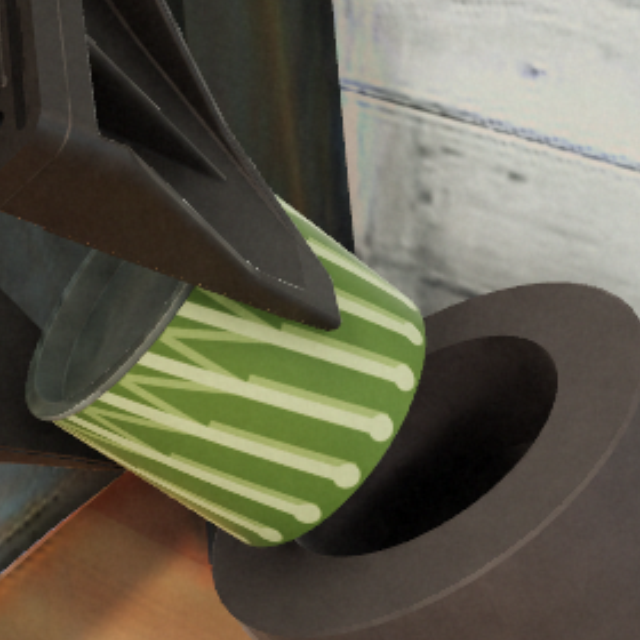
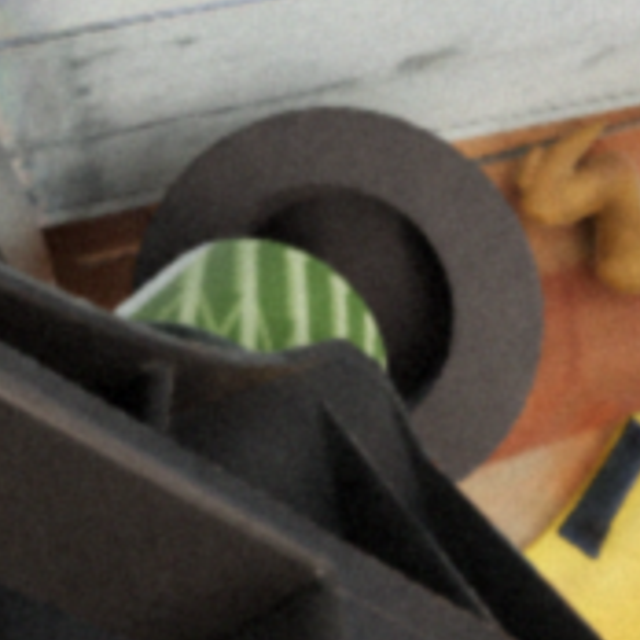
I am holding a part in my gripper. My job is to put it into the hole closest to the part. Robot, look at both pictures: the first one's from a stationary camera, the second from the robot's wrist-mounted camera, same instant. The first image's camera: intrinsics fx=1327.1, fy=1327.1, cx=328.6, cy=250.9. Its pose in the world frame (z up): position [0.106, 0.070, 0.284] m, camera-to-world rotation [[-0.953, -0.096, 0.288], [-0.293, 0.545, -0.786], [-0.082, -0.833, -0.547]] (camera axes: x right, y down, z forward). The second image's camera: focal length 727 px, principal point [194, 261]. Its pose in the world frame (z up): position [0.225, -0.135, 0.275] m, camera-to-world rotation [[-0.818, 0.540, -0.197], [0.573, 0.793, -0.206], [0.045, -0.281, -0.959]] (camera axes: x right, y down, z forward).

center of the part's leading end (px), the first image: [321, 415]
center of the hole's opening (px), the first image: [417, 438]
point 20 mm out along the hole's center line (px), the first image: [370, 371]
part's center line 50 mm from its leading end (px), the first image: [148, 293]
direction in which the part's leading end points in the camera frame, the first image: [0.72, 0.56, 0.40]
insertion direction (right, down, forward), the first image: [0.53, 0.78, 0.34]
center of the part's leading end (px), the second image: [255, 360]
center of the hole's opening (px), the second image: [315, 313]
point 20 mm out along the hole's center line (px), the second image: [299, 320]
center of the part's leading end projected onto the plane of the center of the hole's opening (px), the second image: [269, 353]
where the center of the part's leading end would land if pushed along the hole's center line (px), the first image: [354, 460]
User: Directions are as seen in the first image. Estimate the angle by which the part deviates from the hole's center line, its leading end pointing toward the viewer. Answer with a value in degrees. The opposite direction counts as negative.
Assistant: -4
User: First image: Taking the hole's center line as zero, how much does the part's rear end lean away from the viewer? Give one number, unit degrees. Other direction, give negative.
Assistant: -4
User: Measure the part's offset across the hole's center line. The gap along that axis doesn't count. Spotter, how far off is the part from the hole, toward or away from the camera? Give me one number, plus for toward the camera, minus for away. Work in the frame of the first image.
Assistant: -9.2 mm
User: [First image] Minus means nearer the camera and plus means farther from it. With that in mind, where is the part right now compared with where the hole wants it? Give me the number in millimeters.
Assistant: +9.2 mm
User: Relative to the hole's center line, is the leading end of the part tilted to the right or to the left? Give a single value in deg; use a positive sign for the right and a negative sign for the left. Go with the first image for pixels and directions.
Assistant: 17
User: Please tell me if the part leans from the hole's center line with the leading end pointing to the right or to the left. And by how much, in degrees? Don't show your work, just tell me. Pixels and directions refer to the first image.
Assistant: right, 17°
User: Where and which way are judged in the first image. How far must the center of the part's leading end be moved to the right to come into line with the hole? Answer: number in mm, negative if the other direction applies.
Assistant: 14.3
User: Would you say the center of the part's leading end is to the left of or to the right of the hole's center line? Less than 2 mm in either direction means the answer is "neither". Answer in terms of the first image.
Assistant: left
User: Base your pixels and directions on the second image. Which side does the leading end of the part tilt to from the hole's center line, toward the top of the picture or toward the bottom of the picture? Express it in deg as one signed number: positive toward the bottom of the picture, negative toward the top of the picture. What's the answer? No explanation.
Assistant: -17
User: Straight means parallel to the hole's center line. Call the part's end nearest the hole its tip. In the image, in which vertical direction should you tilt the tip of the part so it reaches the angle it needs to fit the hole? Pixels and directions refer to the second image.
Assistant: Down
